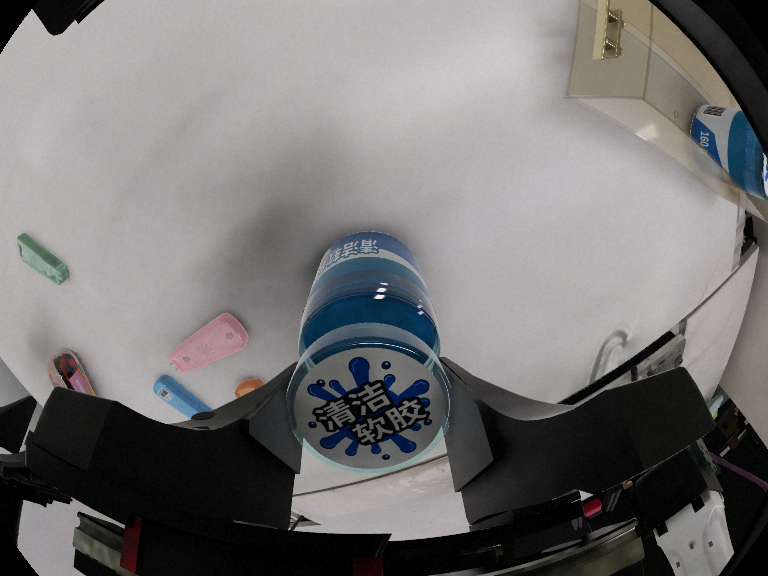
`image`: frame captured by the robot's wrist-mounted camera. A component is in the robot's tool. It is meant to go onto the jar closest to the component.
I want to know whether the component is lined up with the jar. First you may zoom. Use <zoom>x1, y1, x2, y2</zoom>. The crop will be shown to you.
<zoom>240, 180, 510, 450</zoom>
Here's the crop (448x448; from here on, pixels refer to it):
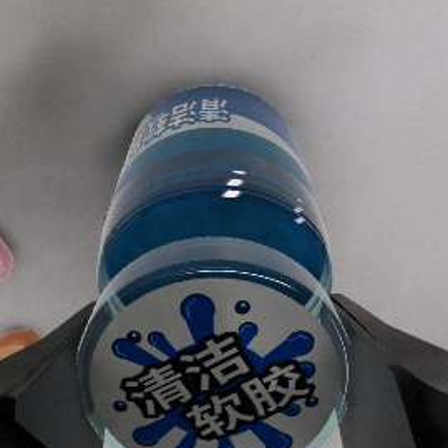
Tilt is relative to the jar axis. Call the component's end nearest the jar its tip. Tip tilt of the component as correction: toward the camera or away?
As correction, the tip should be tilted 17° toward the camera.
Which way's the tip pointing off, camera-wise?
Away from the camera.
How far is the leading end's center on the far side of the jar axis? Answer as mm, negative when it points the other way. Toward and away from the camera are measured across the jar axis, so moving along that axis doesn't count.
+9.8
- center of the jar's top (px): (215, 293)
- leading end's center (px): (214, 356)
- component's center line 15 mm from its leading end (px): (215, 390)
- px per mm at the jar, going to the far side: 2.8
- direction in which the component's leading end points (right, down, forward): [-0.05, -0.21, 0.98]
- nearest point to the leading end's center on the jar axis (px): (215, 330)
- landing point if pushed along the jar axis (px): (214, 319)
